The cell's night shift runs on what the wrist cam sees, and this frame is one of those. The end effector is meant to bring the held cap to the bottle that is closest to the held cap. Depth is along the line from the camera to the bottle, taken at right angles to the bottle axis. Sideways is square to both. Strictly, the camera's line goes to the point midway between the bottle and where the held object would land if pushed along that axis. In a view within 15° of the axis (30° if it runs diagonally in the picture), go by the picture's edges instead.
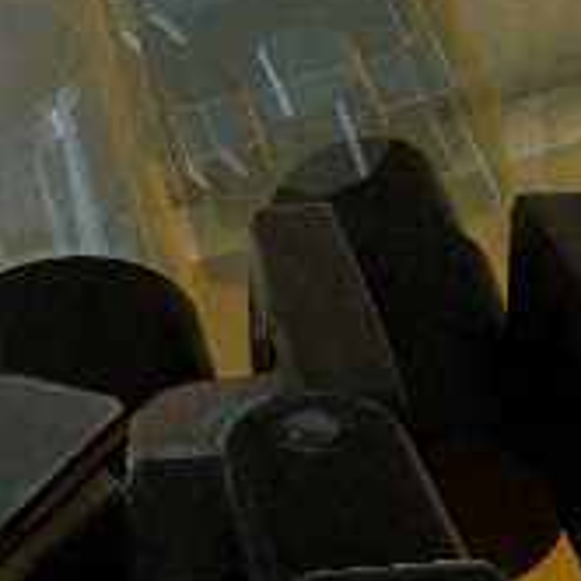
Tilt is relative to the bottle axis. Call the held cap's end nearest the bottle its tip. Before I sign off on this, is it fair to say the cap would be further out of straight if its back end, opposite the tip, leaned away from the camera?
No

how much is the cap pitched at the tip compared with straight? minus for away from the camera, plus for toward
-4°

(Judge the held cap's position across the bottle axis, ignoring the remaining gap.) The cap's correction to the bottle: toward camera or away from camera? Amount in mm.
Toward camera, 3.0 mm.

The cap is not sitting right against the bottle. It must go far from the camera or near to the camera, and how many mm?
Near to the camera, by 3.0 mm.

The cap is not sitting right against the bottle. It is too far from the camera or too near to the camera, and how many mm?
Too far from the camera, by 3.0 mm.

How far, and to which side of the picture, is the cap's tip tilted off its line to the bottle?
5° to the right

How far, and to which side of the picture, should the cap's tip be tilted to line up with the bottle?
5° to the left

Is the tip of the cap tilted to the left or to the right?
The tip is tilted to the right.
